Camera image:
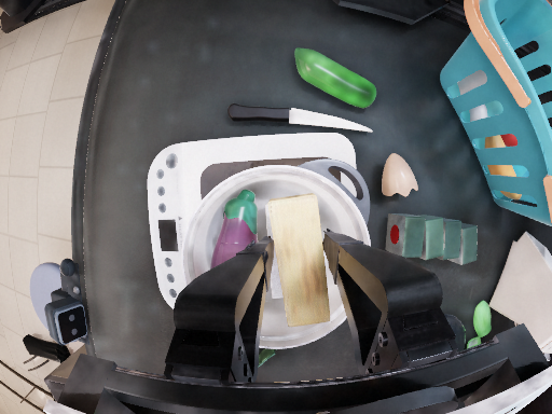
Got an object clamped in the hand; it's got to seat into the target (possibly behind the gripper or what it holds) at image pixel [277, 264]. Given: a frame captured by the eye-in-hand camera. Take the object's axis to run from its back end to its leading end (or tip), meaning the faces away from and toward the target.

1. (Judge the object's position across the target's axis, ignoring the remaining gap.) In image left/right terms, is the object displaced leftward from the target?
No
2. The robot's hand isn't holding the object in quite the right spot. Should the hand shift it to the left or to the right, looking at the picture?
It should shift it to the left.
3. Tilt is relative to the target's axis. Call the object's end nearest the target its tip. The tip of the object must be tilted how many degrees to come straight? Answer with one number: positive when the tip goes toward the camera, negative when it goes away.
-4°
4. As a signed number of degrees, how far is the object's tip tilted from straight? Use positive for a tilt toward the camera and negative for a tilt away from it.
+4°
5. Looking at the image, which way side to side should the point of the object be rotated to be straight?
Left
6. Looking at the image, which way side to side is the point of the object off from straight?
Right
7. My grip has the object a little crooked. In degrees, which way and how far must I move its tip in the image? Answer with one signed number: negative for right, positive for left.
5°
